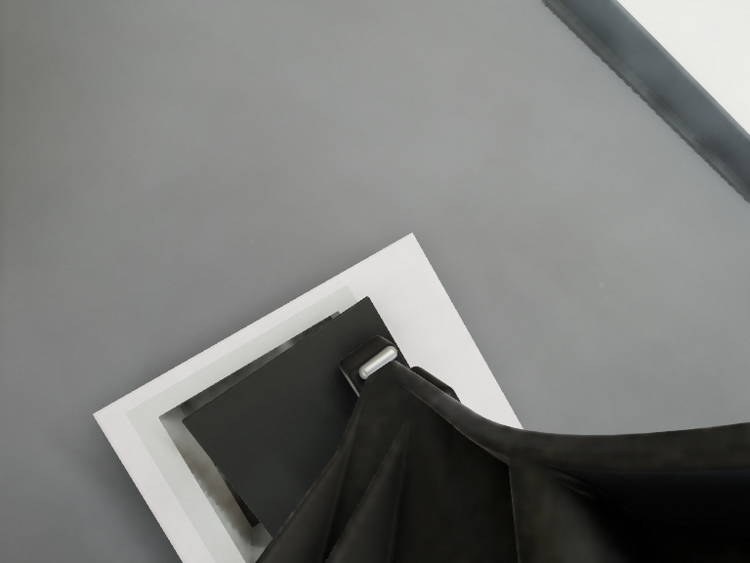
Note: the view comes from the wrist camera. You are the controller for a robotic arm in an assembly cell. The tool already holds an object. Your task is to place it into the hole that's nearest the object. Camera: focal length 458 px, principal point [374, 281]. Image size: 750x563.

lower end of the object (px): [325, 422]
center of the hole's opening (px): [295, 433]
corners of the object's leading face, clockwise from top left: [181, 419], [367, 295], [443, 425], [284, 550]
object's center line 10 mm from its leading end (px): [332, 434]
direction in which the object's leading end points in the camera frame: [-0.33, -0.10, 0.94]
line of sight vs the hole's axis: 13.8°
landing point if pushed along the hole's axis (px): [321, 415]
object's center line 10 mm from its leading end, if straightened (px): [329, 429]
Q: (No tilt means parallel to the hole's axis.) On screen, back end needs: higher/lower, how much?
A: Higher, 10.4°
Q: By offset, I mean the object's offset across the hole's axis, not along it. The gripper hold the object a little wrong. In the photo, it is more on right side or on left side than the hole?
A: Right side
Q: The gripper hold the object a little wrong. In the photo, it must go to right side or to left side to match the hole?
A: Left side
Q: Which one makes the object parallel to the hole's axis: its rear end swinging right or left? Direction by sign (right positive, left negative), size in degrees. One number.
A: -6.6
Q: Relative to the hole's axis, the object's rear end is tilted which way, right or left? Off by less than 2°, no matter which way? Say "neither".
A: right
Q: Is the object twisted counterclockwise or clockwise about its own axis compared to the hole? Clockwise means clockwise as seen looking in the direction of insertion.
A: counterclockwise
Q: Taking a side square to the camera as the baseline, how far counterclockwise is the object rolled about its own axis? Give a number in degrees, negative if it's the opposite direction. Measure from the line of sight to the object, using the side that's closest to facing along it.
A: 3.5
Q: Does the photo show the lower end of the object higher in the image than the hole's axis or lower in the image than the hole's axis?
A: higher
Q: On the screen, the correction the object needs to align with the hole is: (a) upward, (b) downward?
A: (b) downward
